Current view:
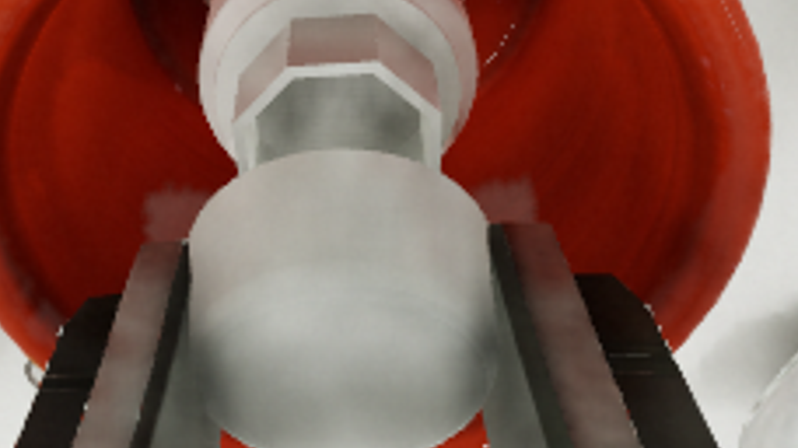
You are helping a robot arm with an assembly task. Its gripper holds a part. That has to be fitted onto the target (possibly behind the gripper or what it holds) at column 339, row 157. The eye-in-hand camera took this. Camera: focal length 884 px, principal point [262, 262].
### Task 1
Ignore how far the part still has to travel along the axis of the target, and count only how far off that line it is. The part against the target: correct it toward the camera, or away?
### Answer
toward the camera
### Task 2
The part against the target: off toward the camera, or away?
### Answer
away
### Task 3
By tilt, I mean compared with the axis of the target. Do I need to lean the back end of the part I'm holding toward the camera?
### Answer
Yes.
